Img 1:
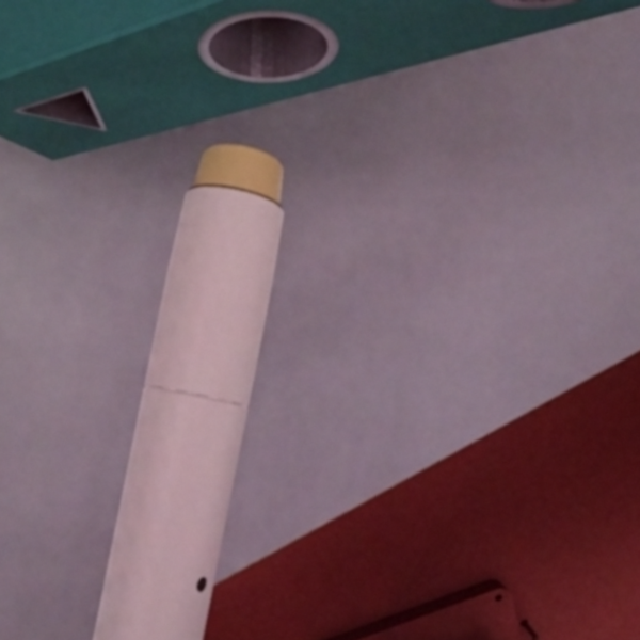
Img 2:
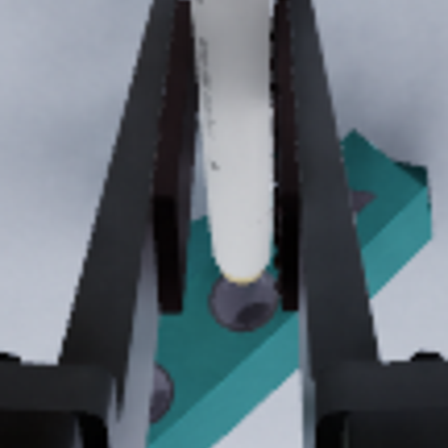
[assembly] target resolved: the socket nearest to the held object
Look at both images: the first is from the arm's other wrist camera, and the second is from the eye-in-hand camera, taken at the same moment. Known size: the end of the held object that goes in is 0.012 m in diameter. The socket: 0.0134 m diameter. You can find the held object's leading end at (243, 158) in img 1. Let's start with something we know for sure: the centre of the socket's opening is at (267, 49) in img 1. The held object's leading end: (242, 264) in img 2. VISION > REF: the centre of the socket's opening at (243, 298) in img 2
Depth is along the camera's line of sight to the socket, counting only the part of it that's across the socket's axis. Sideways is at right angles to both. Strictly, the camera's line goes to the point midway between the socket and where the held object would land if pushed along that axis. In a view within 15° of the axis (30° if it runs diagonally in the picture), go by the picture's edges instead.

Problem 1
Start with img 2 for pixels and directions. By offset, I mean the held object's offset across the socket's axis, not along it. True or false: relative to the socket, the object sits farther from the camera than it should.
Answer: True

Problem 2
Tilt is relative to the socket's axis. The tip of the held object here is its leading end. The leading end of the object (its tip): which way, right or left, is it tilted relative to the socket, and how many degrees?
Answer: Left, 10°

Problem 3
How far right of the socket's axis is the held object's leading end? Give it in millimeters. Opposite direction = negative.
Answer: 3.1

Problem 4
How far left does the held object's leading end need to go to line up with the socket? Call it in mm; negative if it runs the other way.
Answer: 3.1
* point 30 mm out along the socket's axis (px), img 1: (262, 313)
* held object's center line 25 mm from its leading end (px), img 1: (201, 371)
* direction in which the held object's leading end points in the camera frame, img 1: [0.19, -0.98, 0.02]
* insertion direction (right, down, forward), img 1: [0.02, -1.00, 0.07]
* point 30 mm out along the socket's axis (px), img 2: (215, 246)
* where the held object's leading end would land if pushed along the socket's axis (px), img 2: (252, 283)
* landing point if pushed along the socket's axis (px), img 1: (245, 62)

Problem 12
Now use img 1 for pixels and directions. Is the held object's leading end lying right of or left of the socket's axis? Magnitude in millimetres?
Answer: 2.5 mm left

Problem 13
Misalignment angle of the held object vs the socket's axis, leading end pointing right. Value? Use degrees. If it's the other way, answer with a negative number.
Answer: 10

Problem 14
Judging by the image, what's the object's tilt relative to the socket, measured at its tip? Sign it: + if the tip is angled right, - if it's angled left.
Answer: 10°
